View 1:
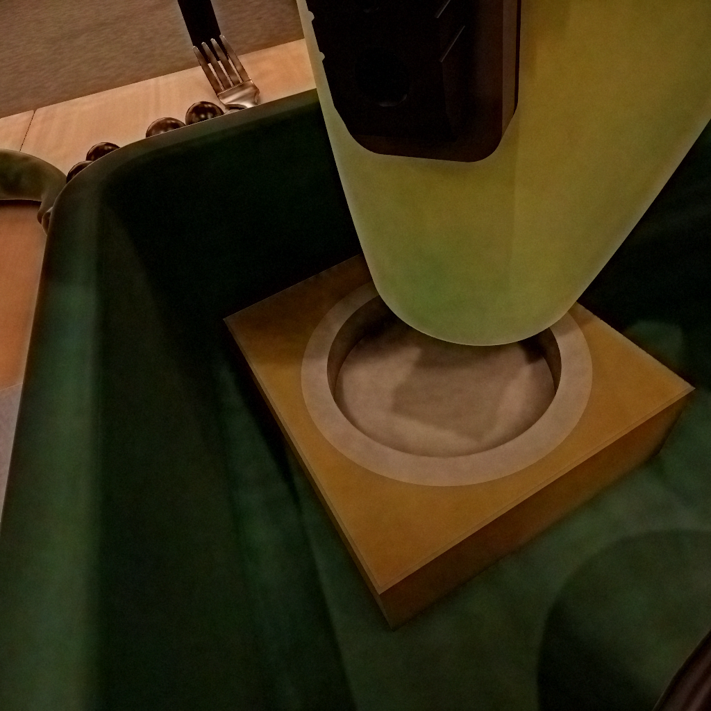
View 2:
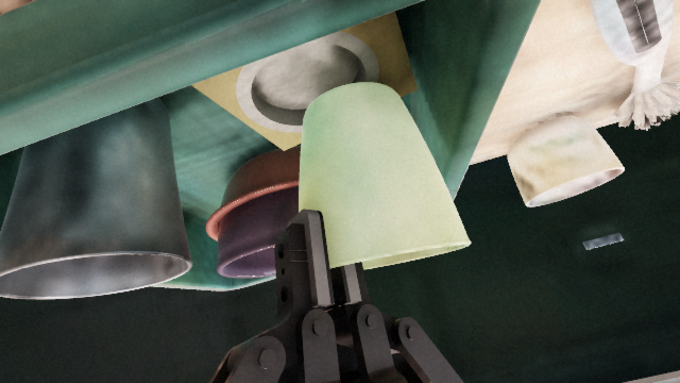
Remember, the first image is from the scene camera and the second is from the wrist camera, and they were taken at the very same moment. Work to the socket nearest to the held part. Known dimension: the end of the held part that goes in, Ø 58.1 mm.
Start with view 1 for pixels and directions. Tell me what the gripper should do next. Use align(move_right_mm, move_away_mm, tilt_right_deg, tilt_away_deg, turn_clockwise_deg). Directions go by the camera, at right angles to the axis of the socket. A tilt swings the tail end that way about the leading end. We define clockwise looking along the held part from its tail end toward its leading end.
align(-8.5, -22.8, -6, 2, 0)
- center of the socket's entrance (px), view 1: (439, 355)
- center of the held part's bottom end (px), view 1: (471, 273)
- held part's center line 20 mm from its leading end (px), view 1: (482, 211)
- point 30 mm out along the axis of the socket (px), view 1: (435, 264)
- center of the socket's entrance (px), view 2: (310, 90)
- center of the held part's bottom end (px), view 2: (351, 111)
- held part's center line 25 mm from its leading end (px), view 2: (360, 152)
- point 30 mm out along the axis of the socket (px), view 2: (323, 140)
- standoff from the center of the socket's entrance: 7.7 mm
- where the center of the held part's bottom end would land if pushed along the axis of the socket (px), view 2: (348, 100)
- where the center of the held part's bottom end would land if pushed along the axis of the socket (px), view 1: (471, 293)
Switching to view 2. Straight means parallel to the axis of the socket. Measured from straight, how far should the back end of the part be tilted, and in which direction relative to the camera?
5°, toward the camera
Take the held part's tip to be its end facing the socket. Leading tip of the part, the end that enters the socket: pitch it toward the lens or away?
Away
